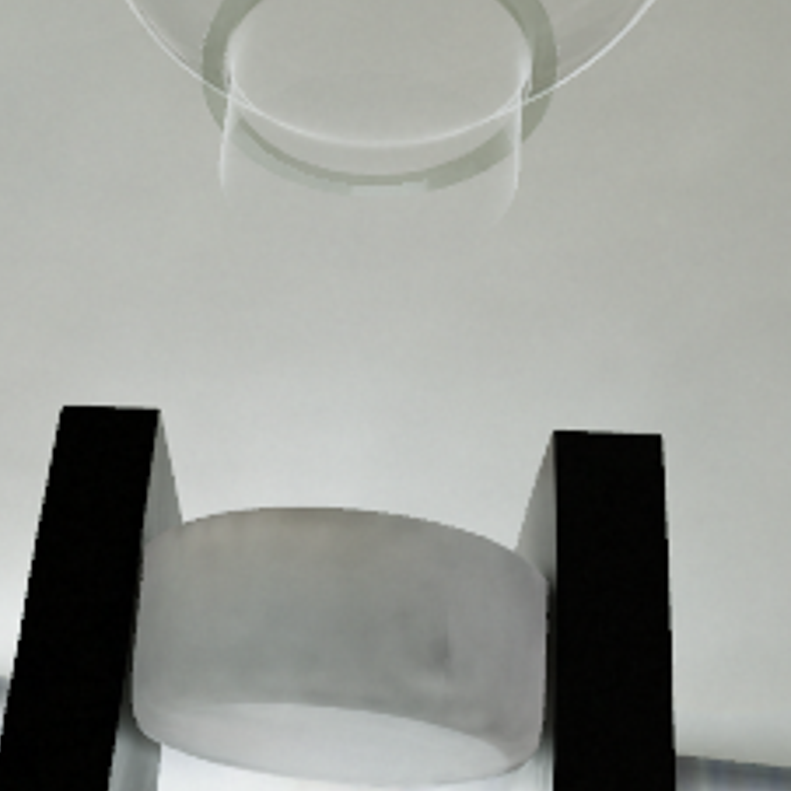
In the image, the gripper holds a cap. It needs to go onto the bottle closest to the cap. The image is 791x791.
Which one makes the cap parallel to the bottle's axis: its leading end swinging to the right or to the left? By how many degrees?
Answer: right, 1°

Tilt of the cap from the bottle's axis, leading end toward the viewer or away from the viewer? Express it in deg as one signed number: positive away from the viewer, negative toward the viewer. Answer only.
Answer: -5

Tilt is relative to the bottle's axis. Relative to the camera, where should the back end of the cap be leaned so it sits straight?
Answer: Toward the camera

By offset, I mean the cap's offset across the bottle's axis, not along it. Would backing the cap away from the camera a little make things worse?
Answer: Yes

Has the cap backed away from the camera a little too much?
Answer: Yes

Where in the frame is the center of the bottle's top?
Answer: [364, 180]

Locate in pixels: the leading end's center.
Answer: [338, 582]

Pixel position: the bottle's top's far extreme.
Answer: [357, 272]

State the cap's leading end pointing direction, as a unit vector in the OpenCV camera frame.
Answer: [0.13, -0.92, 0.36]

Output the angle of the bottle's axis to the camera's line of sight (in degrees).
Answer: 49°

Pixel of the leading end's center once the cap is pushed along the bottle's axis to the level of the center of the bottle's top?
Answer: [368, 228]
